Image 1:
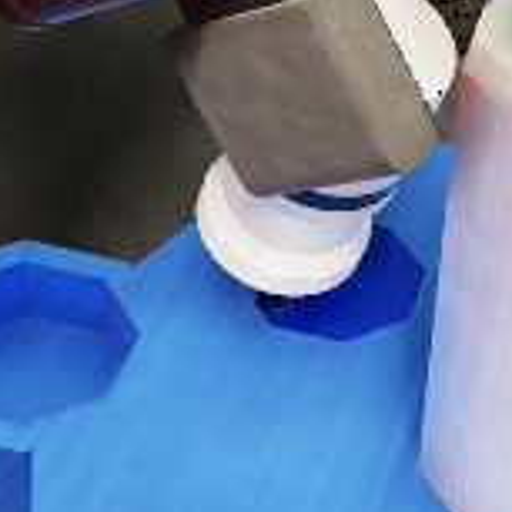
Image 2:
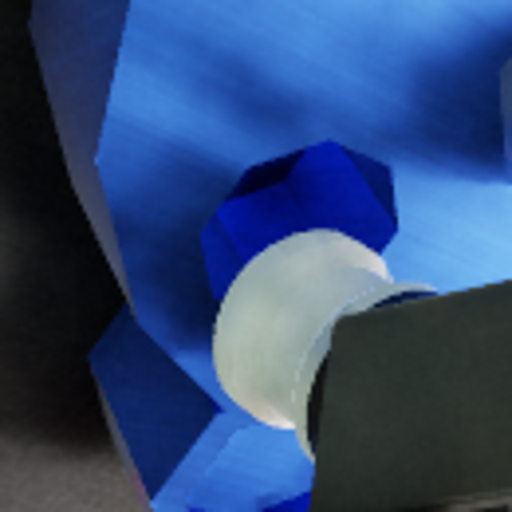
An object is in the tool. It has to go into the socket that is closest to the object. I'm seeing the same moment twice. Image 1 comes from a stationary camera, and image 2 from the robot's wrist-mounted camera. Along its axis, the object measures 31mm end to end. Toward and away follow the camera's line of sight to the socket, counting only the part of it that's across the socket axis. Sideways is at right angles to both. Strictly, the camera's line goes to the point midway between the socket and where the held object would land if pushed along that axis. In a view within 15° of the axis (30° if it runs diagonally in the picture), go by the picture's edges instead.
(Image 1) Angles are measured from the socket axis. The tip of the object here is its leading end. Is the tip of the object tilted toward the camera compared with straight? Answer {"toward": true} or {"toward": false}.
{"toward": false}

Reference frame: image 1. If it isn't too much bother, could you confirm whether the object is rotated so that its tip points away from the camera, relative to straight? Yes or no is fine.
Yes

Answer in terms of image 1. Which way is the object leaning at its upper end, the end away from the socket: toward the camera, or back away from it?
Toward the camera

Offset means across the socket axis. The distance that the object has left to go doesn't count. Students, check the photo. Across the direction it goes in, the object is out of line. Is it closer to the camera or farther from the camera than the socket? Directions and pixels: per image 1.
Farther

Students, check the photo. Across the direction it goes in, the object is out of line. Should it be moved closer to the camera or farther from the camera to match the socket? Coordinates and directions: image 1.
Closer

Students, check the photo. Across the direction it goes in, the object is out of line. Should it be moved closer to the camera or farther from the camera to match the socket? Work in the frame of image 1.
Closer

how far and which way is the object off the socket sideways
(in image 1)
6.1 mm left

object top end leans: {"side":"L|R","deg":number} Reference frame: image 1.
{"side":"R","deg":15}

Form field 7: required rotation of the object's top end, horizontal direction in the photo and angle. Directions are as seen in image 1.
Left, 15°

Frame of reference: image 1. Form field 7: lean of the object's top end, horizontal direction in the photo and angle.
Right, 15°
